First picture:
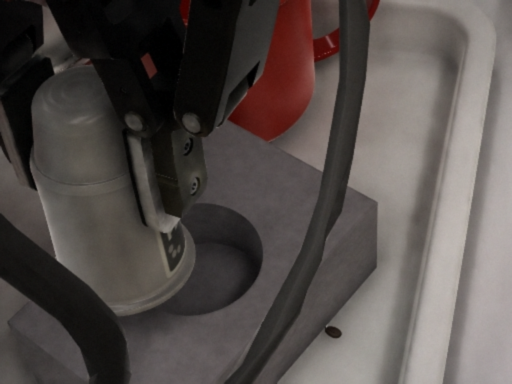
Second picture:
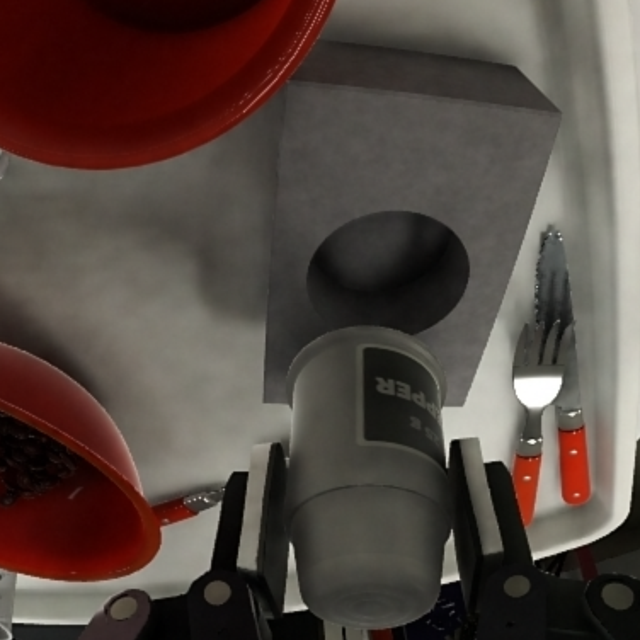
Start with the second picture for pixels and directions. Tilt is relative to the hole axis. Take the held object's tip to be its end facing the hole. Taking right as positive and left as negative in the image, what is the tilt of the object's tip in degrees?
4°
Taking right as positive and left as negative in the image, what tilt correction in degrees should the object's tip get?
-4°
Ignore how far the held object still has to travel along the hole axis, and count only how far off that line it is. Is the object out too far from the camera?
Yes
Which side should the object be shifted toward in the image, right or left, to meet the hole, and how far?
Right, 11.5 mm
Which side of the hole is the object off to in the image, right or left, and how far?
Left, 11.5 mm
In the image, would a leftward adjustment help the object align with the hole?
No
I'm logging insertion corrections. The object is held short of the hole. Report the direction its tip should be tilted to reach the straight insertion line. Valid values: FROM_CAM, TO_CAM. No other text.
TO_CAM
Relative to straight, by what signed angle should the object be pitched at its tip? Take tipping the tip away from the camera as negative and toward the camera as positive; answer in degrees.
+7°
